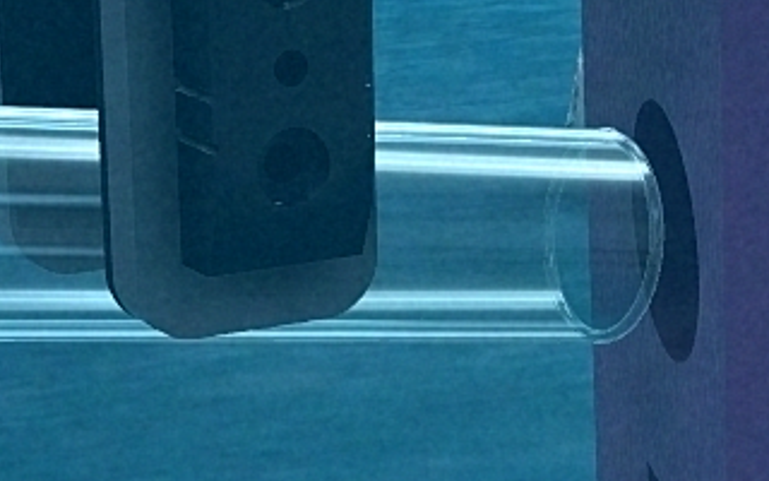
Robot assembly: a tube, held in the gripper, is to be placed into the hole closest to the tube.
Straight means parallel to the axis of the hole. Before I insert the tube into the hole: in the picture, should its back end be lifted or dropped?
Dropped
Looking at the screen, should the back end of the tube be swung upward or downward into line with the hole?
downward
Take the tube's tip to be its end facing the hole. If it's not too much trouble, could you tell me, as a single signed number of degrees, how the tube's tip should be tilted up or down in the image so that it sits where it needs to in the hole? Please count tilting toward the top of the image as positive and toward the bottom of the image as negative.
+7°
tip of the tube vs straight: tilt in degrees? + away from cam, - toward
+21°
